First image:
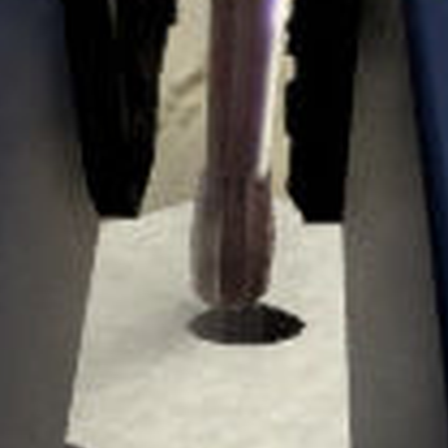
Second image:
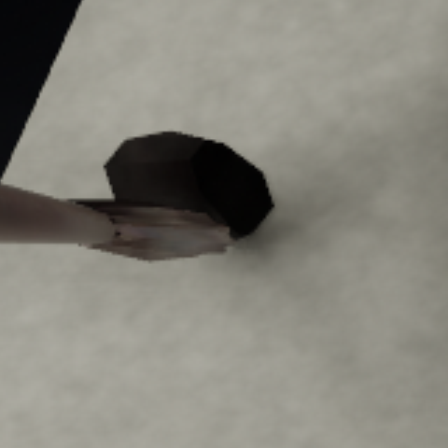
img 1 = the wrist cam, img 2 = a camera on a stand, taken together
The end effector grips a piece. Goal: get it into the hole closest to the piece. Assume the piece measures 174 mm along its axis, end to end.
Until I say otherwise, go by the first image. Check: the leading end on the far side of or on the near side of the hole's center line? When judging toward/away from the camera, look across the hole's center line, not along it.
Far side

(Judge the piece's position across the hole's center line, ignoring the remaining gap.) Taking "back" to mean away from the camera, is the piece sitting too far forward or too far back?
too far back

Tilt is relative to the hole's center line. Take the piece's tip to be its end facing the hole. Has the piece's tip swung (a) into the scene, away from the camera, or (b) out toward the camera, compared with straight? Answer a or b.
a

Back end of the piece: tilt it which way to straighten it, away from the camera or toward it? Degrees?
Away from the camera, 3°

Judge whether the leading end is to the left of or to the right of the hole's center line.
Left

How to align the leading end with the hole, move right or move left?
Right
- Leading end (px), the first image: (230, 303)
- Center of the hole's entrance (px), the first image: (245, 323)
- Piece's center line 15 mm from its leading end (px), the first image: (231, 185)
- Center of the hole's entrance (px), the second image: (187, 192)
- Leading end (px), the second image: (195, 231)
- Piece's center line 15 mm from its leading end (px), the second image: (95, 228)
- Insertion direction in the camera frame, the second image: [0.49, -0.04, 0.87]
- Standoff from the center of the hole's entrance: 1 mm
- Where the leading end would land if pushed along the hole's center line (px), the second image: (201, 230)
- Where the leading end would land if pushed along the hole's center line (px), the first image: (230, 311)

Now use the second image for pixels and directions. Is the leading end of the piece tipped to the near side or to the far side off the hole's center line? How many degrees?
1 degree to the far side
